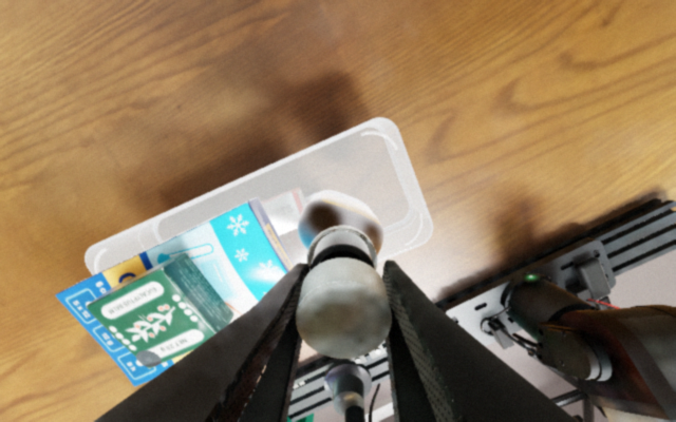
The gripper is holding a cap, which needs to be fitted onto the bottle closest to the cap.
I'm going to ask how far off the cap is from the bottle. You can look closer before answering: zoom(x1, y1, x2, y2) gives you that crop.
zoom(270, 200, 410, 340)
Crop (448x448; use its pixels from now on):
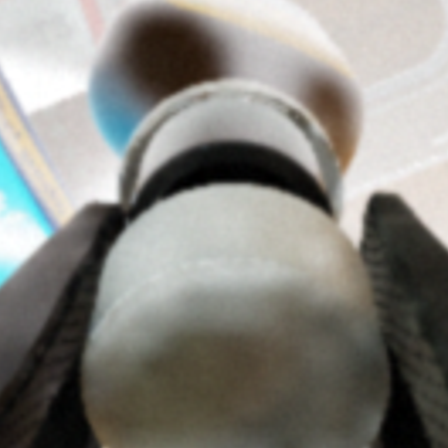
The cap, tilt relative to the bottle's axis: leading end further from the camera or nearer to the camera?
nearer
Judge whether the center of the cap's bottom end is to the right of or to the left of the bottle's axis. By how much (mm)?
right, 0.1 mm
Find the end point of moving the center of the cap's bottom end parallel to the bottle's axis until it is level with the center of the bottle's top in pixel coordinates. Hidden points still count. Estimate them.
[234, 285]
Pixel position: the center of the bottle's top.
[231, 241]
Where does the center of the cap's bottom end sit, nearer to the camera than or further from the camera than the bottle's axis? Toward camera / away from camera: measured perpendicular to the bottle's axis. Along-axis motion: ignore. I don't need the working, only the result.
further
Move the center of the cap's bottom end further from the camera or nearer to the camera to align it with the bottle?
nearer
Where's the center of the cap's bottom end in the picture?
[234, 304]
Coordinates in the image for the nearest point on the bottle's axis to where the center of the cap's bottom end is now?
[232, 259]
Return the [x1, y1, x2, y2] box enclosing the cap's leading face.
[99, 183, 370, 412]
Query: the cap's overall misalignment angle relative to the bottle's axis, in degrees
7 degrees
